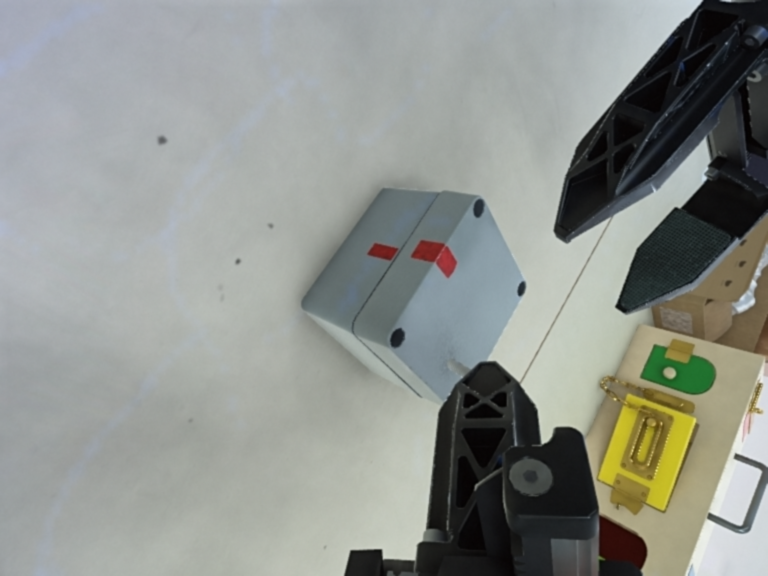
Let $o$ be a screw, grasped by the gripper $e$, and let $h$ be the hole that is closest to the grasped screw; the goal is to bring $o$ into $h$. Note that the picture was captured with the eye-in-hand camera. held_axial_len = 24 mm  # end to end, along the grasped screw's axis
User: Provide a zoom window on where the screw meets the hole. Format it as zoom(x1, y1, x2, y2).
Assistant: zoom(340, 300, 470, 430)
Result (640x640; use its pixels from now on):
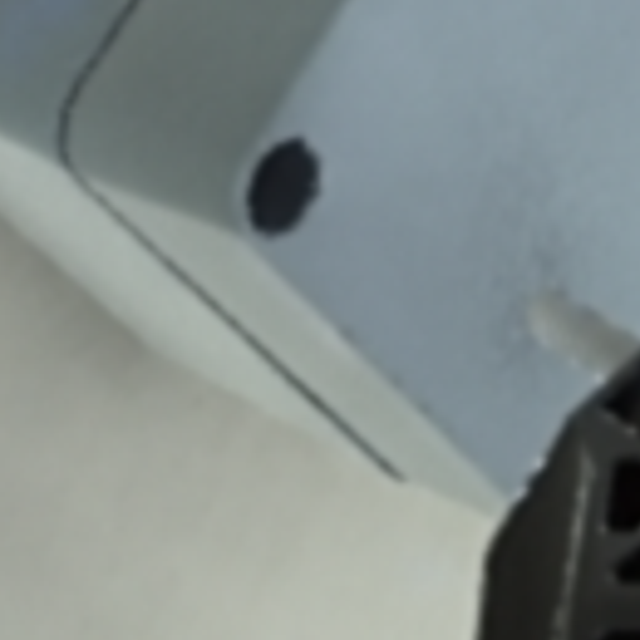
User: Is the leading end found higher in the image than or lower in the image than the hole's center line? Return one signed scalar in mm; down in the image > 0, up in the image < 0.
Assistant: 1.0
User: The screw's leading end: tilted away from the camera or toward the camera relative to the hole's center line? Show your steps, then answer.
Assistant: If it were straight, the screw would be seen about 57° from end-on
It's seen about 50° from end-on
Its back end leans 57 - 50 = 7° toward the camera, so its leading end points away from the camera
Answer: away
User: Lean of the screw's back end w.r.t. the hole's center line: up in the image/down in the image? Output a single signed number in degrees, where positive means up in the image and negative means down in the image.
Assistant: -8
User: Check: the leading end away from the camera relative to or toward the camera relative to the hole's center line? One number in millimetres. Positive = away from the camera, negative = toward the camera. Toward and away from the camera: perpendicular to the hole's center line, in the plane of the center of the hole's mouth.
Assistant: 9.6
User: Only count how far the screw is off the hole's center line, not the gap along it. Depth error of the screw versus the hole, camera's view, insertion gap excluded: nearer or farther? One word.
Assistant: farther
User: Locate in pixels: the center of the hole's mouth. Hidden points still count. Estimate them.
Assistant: [285, 188]
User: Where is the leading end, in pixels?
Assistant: [544, 310]
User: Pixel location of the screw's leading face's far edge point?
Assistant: [561, 317]
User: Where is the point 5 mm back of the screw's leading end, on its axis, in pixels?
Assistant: [587, 338]
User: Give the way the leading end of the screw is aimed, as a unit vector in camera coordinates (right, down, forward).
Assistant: [-0.54, -0.31, 0.78]
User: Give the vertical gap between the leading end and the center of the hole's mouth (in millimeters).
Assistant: 20.5 mm
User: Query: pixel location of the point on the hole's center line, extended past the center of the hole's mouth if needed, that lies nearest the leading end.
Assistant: [483, 270]
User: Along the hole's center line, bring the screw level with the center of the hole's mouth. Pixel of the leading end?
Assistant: [348, 228]
